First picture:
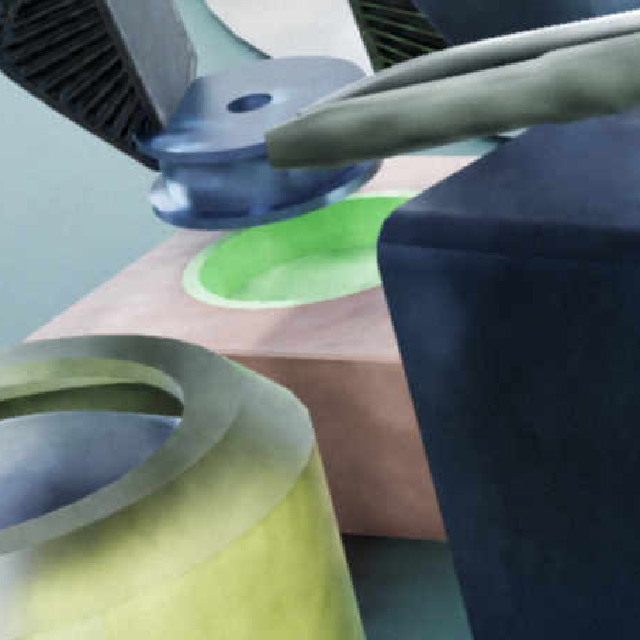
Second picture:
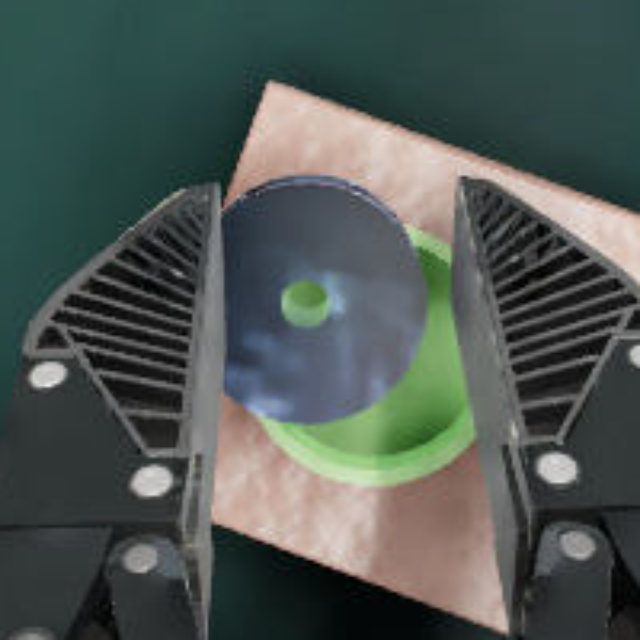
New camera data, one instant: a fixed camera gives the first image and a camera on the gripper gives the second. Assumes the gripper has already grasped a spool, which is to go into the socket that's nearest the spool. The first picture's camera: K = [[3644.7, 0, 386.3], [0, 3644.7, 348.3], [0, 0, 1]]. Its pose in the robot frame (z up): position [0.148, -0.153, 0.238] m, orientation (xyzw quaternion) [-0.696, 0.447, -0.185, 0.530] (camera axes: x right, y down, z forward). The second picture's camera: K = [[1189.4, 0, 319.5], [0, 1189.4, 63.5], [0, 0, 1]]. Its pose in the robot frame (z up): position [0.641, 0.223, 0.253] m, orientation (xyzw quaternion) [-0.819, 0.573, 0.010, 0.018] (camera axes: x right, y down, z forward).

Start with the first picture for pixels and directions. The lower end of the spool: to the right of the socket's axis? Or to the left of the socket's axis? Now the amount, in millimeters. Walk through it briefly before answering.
Leading end at (268, 179), socket at (324, 247)
Gap along the axis ≈ 8.4 mm
Pushed straight in, it lands at (279, 224)
Its miss has a component of 38.2 px left
Scale that way ≈ 5.91 px/mm
Offset = 38.2 / 5.91 = 6.5 mm
So: Left, 6.5 mm
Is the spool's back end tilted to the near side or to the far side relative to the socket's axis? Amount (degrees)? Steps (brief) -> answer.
If it were straight, the spool would be seen about 71° from end-on
It's seen about 69° from end-on
Its back end leans 71 - 69 = 2° to the near side, so its leading end points to the far side
So: Near side, 2°
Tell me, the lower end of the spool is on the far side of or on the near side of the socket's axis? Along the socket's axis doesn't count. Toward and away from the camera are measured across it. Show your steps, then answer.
The first picture: leading end at (268, 179), socket at (324, 247)
The second picture: leading end at (308, 286), socket at (372, 353)
Let g be the gap along the axis, d the offset away from the first picture's camera, and s the offset to the right in the first picture
s ≈ -6.5 mm
In the first picture it looks 13.6 mm out along the axis: 0.94 g + 0.34 d = 13.6
In the second picture it looks -11.8 mm out along the axis: 0.22 g - 0.93 d - 0.29 s = -11.8
Solving: g = 8.4 mm, d = 16.7 mm
So: Far side
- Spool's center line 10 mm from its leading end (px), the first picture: (255, 125)
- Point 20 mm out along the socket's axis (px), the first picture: (297, 136)
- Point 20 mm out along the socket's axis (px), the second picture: (373, 380)
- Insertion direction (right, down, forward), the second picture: [0.04, 0.02, 1.00]
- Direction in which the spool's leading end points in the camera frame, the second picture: [0.02, -0.02, 1.00]
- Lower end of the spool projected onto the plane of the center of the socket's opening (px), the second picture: (310, 278)
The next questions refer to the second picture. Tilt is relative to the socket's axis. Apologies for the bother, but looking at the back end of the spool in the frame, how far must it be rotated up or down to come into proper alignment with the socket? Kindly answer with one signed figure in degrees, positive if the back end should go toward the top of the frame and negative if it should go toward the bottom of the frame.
+2°
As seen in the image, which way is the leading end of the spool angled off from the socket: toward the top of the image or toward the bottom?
top
